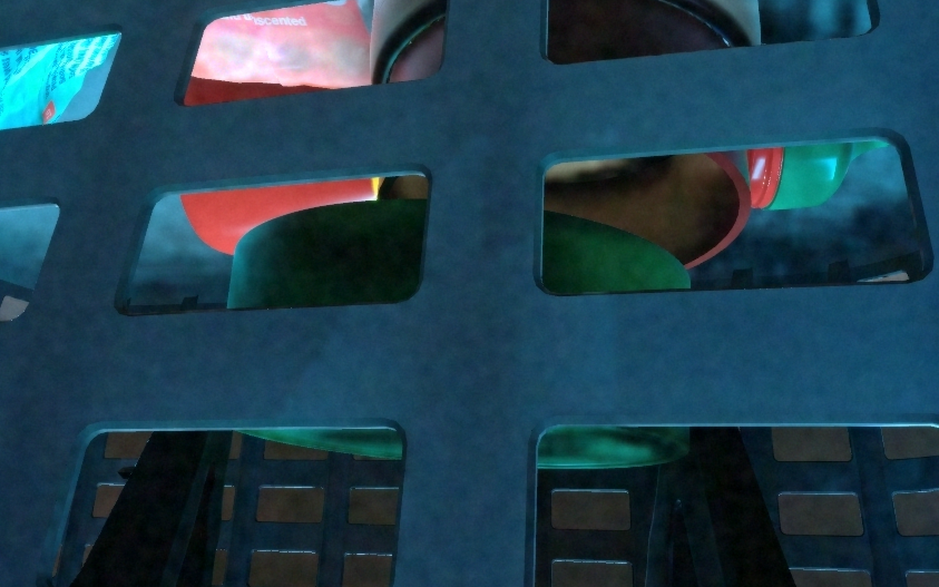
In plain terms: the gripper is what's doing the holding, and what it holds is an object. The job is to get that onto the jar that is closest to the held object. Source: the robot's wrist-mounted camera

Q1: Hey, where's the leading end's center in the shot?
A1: (459, 282)

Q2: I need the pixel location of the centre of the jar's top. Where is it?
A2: (558, 219)

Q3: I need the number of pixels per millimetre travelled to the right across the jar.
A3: 6.2

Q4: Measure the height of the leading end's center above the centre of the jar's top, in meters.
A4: 0.0139

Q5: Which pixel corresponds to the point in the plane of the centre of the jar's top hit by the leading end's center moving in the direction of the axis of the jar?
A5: (463, 202)

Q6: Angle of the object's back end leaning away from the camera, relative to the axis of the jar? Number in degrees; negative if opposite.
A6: 7.2

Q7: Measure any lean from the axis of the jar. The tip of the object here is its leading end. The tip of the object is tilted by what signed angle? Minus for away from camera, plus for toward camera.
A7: +7.2°

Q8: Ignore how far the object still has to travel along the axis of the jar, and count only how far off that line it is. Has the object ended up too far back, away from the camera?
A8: No

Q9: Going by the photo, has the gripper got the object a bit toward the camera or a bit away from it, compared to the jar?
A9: A bit toward the camera, 4.9 mm.

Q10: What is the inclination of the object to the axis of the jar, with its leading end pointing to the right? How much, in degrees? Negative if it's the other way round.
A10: 1.1
